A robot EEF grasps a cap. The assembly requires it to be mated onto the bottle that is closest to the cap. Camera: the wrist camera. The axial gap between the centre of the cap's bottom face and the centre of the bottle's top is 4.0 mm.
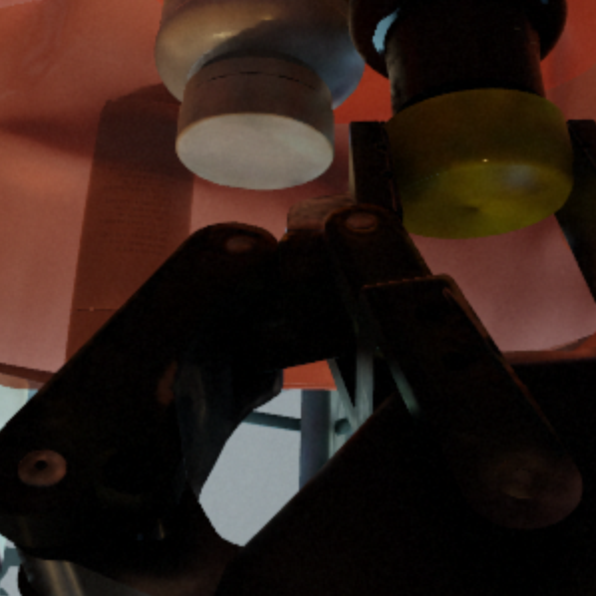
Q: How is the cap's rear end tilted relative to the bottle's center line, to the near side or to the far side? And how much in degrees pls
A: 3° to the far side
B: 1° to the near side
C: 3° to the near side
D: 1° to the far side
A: A
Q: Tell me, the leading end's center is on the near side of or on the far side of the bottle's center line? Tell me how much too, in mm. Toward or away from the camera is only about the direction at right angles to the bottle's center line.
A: near side, 0.1 mm
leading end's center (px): (470, 139)
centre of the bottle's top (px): (470, 123)
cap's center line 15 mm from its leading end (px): (479, 207)
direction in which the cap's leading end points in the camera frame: [-0.02, -0.86, 0.51]
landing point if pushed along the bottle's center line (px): (468, 123)
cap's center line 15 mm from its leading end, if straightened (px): (476, 205)
